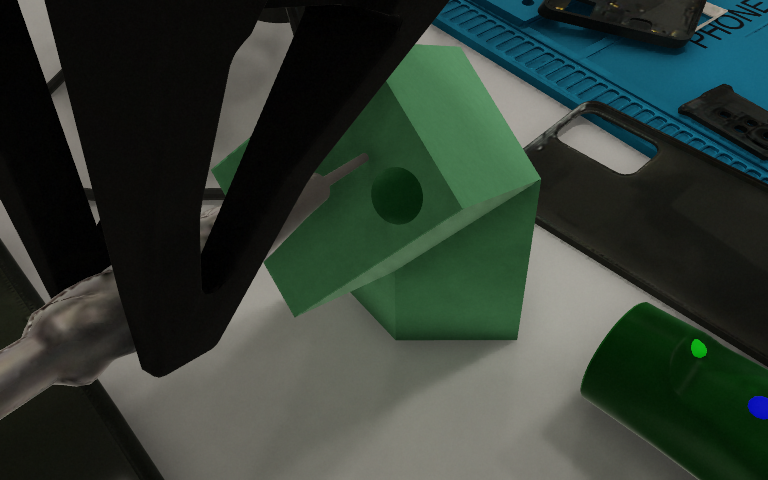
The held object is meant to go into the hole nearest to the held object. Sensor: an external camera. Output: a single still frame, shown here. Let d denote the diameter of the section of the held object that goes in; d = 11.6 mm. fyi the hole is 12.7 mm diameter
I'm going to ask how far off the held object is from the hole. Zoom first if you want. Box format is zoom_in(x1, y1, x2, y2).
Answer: zoom_in(260, 50, 470, 260)
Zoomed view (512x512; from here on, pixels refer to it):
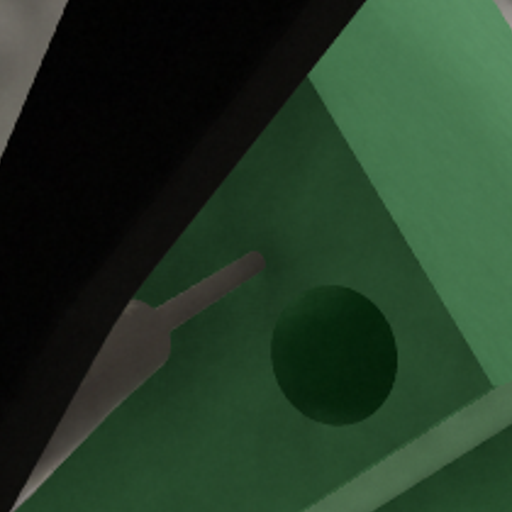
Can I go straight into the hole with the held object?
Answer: Not yet. Tilt the held object's tail end 13° up in the image and 9° towards the camera, pivoting on its leading end. Shift the held object 10 mm down in the image and 5 mm towards the camera. Then slide it straight in.
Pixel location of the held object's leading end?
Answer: (256, 261)
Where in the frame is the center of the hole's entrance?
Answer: (333, 355)
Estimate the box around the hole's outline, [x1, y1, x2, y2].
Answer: [271, 285, 397, 425]
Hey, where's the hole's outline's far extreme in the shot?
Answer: (273, 369)
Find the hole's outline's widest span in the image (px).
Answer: 142 px
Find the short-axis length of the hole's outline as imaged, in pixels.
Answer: 124 px
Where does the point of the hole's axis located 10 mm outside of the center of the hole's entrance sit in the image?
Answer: (280, 371)
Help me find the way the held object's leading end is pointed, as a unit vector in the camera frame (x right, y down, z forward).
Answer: [0.53, -0.41, 0.74]
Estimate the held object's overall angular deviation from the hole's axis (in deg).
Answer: 16°
